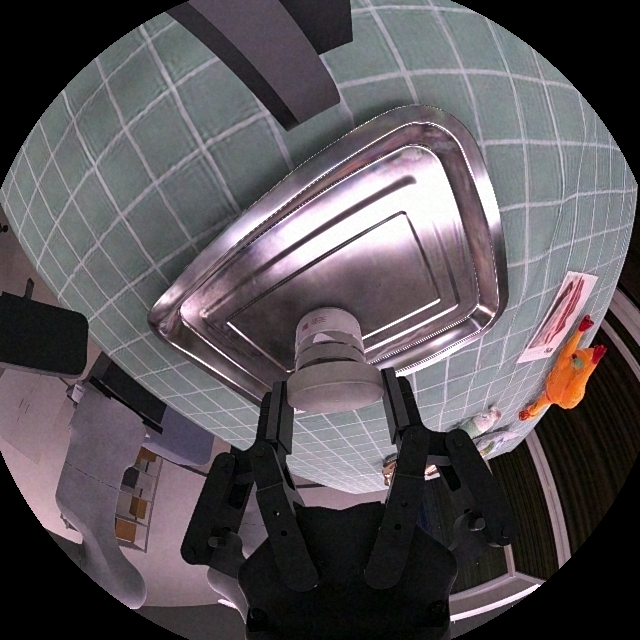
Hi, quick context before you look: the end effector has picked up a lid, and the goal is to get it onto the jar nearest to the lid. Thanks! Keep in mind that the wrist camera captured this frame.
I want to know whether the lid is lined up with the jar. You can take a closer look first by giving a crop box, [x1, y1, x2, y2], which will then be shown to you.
[290, 310, 420, 440]
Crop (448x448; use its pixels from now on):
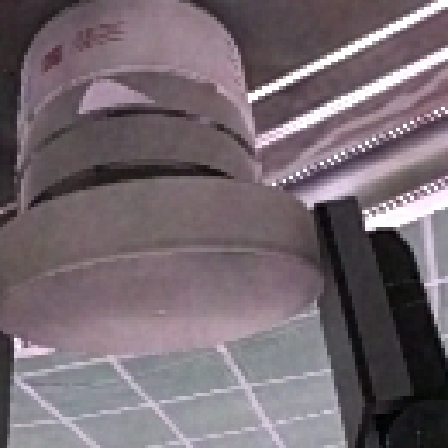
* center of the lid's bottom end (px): (153, 248)
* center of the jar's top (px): (142, 238)
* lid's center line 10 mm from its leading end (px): (158, 305)
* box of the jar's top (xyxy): [18, 158, 264, 301]
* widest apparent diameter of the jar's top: 247 px
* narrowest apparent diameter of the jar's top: 141 px
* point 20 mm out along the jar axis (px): (148, 333)
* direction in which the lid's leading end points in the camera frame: [-0.06, -0.80, 0.59]
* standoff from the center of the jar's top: 11.0 mm
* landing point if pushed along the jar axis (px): (149, 195)
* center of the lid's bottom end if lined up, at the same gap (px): (145, 289)
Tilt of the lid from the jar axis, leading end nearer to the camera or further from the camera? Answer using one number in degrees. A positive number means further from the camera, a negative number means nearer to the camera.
-12.8
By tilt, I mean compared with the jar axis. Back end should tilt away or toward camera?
toward
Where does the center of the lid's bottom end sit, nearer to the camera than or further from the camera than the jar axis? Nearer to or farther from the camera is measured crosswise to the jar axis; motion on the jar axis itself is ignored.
nearer
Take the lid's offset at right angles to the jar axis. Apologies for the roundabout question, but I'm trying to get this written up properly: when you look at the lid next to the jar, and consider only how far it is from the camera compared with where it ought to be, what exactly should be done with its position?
Move it farther from the camera
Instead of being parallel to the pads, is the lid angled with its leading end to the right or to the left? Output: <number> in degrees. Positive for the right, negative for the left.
-0.1
